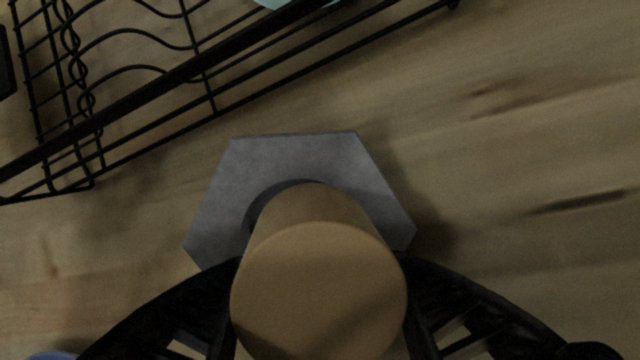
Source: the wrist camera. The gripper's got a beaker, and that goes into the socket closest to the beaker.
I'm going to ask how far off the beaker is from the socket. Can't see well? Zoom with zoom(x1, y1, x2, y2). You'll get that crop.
zoom(190, 90, 450, 350)
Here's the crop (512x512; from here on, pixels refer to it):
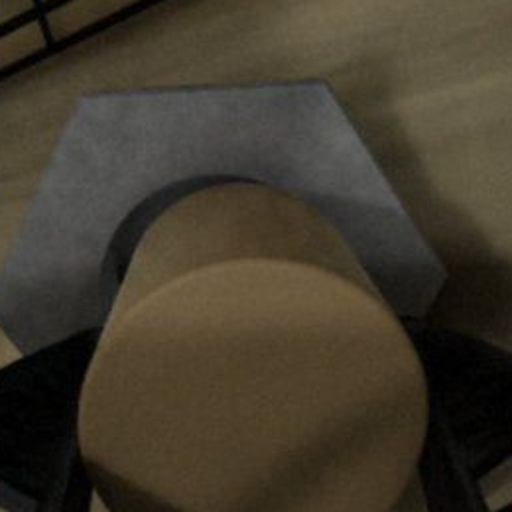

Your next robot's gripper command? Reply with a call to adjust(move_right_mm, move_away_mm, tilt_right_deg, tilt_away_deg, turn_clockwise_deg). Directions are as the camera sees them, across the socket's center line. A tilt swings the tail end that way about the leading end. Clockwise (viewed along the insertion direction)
adjust(-6.0, 0.8, -1, -2, 0)

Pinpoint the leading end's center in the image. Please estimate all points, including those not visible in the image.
(241, 292)

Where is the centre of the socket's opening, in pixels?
(218, 291)

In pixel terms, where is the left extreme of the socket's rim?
(98, 291)

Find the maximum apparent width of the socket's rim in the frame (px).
237 px

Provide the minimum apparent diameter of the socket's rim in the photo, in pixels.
224 px

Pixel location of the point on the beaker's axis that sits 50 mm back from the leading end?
(254, 404)

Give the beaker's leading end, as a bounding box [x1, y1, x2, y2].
[127, 182, 353, 394]

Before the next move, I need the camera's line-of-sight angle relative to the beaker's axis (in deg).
23 degrees

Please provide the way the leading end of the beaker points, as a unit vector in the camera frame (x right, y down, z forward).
[-0.07, -0.20, 0.98]

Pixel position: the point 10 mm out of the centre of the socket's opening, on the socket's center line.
(217, 305)

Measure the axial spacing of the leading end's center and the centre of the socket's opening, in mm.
3.1 mm

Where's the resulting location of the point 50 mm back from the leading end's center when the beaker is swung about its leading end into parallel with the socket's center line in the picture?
(247, 397)

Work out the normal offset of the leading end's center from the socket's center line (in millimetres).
6.0 mm
